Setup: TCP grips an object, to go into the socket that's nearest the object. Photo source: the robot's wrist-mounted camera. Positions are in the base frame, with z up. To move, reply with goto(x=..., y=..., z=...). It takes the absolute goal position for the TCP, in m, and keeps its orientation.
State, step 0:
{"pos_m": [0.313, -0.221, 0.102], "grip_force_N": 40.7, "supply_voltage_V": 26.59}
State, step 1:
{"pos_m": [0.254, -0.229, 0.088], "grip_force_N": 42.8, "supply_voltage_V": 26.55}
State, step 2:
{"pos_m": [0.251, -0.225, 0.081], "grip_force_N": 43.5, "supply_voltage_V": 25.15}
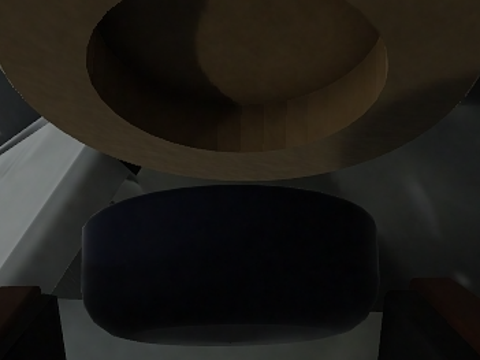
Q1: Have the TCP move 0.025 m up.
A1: goto(x=0.251, y=-0.225, z=0.106)

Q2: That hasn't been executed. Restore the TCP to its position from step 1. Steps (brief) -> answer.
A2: Now at [0.251, -0.225, 0.081]
Move by [0.003, -0.004, 0.007]
x: 0.251 + 0.003 = 0.254
y: -0.225 - 0.004 = -0.229
z: 0.081 + 0.007 = 0.088
Answer: goto(x=0.254, y=-0.229, z=0.088)
